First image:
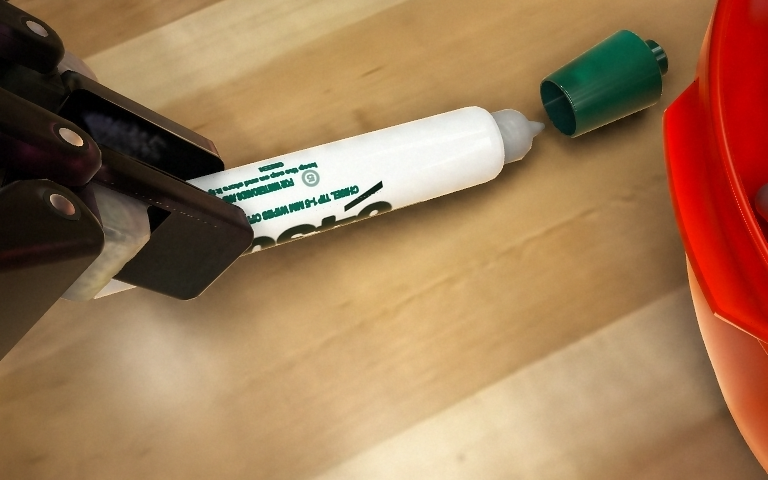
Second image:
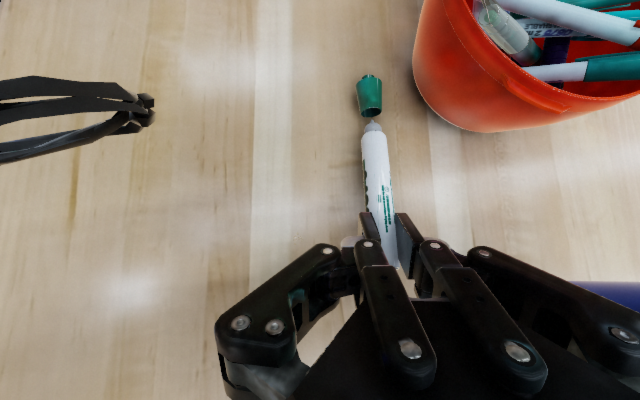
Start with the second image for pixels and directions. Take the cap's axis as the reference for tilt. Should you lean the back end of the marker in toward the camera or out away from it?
away
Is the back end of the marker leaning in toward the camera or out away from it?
toward
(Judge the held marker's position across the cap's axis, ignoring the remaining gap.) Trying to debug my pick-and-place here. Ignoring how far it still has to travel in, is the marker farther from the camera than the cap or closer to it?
Farther
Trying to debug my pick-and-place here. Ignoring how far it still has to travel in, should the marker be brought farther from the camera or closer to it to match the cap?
Closer
